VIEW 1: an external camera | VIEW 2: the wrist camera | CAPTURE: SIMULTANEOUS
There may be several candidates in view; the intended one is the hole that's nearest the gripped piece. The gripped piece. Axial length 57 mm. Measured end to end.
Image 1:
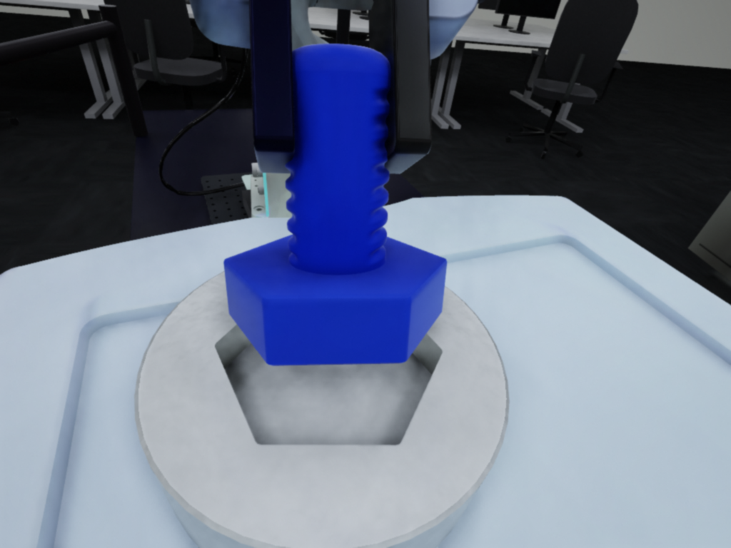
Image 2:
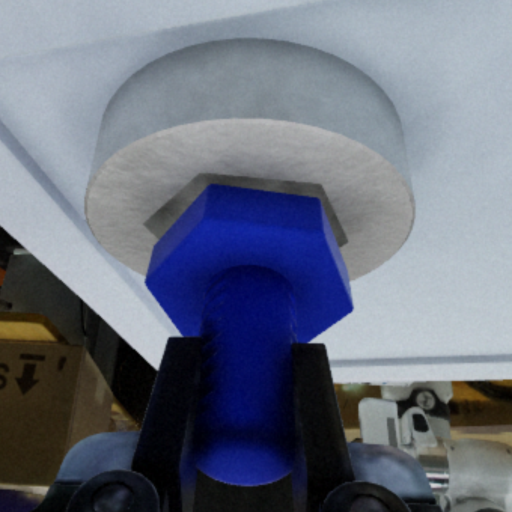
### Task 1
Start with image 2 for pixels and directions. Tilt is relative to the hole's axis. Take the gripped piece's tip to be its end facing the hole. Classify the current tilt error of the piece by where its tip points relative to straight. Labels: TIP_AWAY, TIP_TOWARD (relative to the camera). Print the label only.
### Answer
TIP_AWAY

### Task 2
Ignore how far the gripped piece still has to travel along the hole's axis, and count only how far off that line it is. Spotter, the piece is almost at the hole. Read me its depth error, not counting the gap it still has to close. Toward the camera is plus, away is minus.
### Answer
+2.7 mm

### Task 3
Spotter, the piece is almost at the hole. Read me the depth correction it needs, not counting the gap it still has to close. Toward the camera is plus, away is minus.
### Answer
-2.7 mm

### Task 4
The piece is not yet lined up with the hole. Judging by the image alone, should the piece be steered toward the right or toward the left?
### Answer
Toward the left
